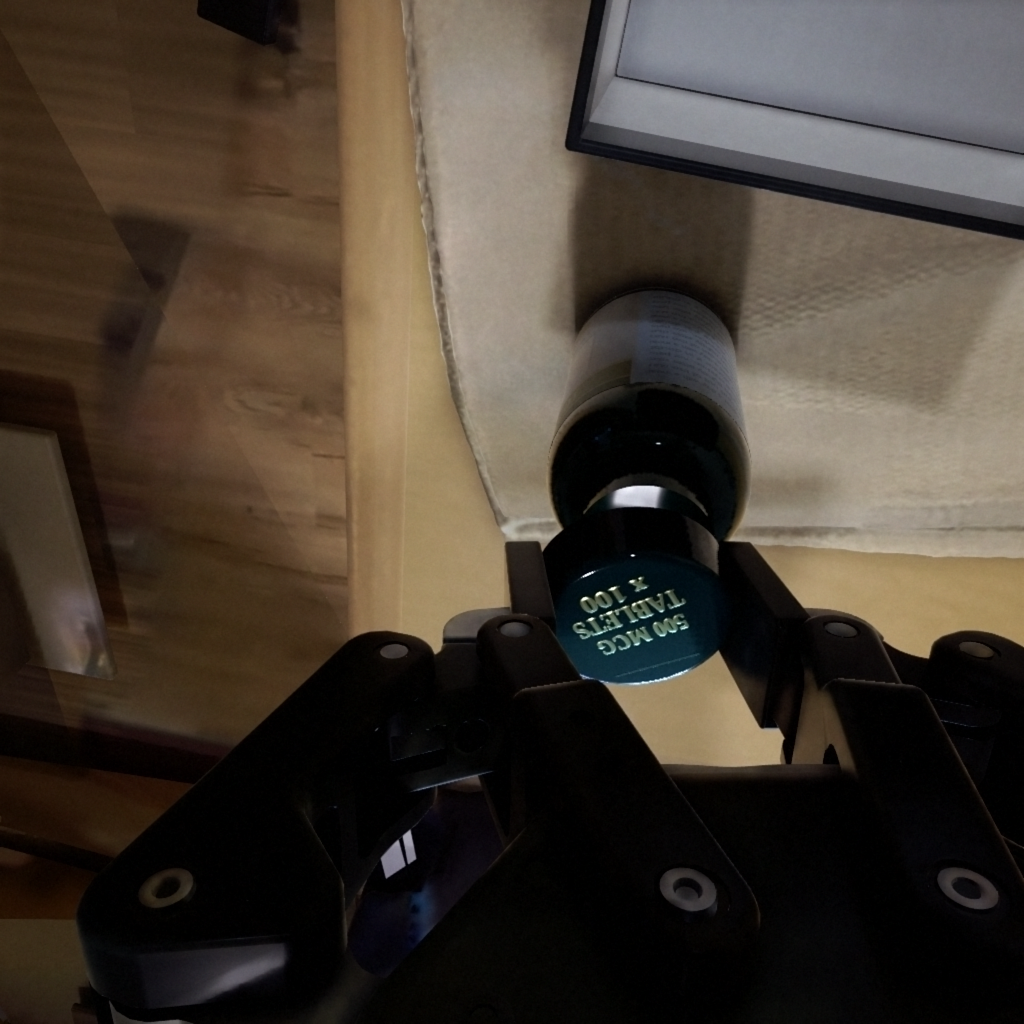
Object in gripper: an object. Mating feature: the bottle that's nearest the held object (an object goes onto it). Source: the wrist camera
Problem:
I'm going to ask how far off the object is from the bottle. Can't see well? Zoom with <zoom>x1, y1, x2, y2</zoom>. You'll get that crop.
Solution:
<zoom>520, 450, 790, 720</zoom>
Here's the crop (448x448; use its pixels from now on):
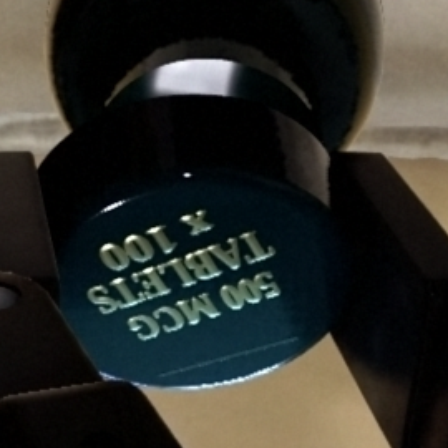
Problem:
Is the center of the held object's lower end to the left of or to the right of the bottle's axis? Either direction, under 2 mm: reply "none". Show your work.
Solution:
Leading end at (179,209), bottle at (206,156)
Gap along the axis ≈ 10.3 mm
Pushed straight on, it lands at (182,161)
Its miss has a component of 23.8 px to the left
Scale that way ≈ 7.59 px/mm
Offset = 23.8 / 7.59 = 3.1 mm
Answer: Left
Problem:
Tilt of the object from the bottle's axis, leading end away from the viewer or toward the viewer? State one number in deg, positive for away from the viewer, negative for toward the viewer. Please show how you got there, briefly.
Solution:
If it were straight, the object would be seen about 38° from end-on
It's seen about 46° from end-on
Its rear end leans 46 - 38 = 8° away from the viewer, so its leading end points toward the viewer
Answer: -8
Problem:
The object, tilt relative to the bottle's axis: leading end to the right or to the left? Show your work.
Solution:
Leading end at (179,209)
10 mm back along its center line: (188,268)
If it were straight, that would be at (176,260)
The difference has a component of 11.9 px to the right
At about 8.33 px/mm, that's 11.9 / 8.33 = 1.4 mm
Its rear end leans asin(1.4 / 10) = 8° that way, so its leading end points to the left
Answer: Left
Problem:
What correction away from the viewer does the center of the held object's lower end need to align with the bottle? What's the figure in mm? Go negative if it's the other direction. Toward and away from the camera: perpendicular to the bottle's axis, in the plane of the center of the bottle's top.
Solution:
-1.0
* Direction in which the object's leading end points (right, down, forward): [0.01, -0.65, 0.76]
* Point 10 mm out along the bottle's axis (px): (205,203)
